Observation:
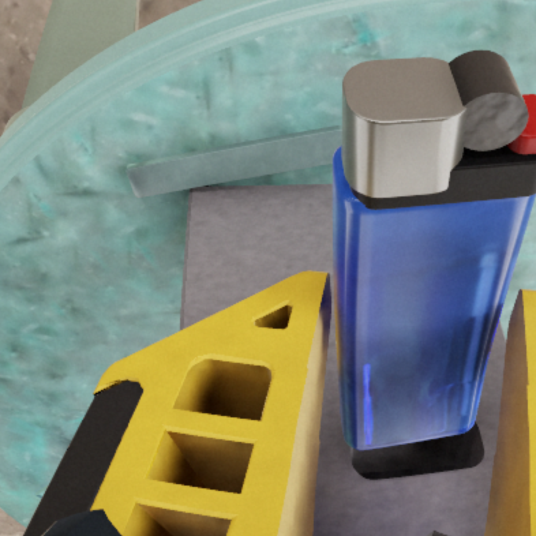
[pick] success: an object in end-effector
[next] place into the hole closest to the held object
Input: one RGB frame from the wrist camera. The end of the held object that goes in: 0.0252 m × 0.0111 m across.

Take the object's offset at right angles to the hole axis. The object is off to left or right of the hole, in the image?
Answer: Left
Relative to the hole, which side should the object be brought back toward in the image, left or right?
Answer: Right
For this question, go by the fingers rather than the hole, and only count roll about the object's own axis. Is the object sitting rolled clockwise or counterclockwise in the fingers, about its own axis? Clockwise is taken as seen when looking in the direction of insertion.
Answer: Counterclockwise
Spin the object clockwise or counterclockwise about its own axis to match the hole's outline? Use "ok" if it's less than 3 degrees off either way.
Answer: ok
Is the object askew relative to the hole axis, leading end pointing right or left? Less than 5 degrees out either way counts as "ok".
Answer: ok
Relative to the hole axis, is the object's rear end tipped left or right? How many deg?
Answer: 1 degree left
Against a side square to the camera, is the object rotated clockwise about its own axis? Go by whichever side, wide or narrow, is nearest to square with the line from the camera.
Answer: No
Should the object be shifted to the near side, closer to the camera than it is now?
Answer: No
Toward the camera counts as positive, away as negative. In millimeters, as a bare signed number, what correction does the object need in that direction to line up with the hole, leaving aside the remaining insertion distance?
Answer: -3.5
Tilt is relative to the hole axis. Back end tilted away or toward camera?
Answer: toward
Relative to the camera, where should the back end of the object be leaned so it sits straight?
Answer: Away from the camera
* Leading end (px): x=407, y=418
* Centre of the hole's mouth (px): x=417, y=447
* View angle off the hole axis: 32 degrees
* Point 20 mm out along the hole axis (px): x=429, y=392
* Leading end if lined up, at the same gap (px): x=426, y=406
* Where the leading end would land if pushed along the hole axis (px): x=400, y=458
